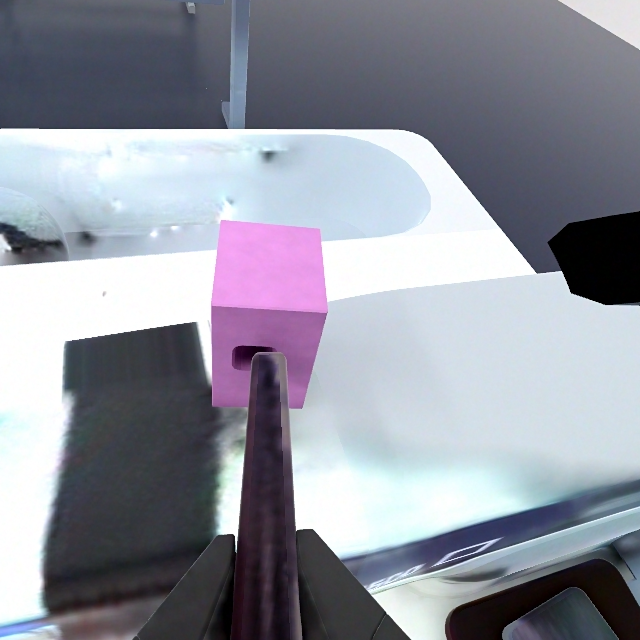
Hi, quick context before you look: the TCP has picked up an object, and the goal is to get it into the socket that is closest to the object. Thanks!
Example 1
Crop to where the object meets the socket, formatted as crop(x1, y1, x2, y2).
crop(140, 310, 350, 520)
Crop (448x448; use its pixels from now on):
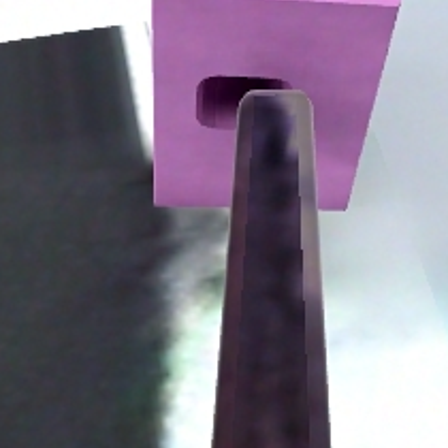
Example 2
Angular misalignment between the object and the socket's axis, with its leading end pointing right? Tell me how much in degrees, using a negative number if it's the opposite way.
0.3
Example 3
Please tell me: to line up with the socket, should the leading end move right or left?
left
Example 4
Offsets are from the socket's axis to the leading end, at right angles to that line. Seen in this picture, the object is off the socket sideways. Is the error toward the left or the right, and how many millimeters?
Toward the right, 5 mm
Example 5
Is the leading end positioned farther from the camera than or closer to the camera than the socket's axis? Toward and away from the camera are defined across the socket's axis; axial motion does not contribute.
closer
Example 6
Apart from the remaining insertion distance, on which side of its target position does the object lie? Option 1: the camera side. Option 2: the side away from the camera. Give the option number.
1
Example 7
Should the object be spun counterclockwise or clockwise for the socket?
Clockwise
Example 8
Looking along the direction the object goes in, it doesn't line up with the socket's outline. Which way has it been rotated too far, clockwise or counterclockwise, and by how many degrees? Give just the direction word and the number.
counterclockwise 5.6
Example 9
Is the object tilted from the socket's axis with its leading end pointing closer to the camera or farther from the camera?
farther
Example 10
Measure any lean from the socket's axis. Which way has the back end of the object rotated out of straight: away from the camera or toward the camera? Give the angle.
Toward the camera, 6.7°
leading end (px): (275, 108)
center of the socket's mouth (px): (244, 104)
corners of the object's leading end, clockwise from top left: (240, 84), (310, 84), (309, 131), (242, 132)
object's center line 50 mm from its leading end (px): (271, 429)
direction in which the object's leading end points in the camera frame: [-0.07, -0.68, 0.73]
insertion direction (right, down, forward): [-0.06, -0.76, 0.65]
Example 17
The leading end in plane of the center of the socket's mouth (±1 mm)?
no
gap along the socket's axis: 7 mm
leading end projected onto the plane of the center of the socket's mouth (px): (276, 71)
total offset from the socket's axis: 10 mm
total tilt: 6.7 deg
